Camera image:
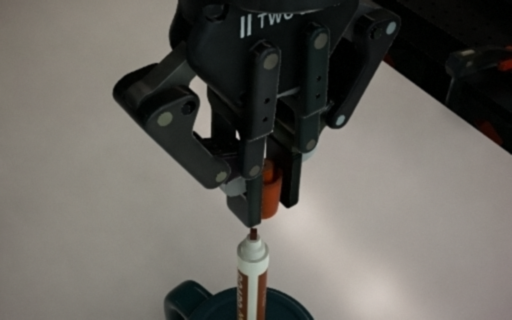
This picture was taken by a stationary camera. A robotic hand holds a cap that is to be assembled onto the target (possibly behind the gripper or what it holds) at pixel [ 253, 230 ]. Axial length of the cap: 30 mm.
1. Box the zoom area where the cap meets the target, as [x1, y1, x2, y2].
[210, 170, 310, 270]
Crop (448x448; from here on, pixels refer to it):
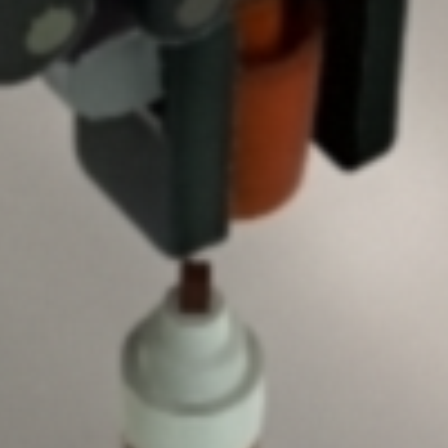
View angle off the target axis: 40 degrees
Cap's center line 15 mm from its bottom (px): (232, 74)
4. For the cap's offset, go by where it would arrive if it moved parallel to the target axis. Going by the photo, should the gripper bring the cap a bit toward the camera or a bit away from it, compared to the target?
A bit toward the camera, 3.4 mm.
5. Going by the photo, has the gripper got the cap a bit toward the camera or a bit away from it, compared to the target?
A bit away from the camera, 3.4 mm.
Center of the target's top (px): (195, 270)
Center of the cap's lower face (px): (227, 163)
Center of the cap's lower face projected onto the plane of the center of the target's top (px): (224, 249)
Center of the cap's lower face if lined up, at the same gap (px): (198, 184)
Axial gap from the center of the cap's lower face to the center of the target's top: 15.4 mm
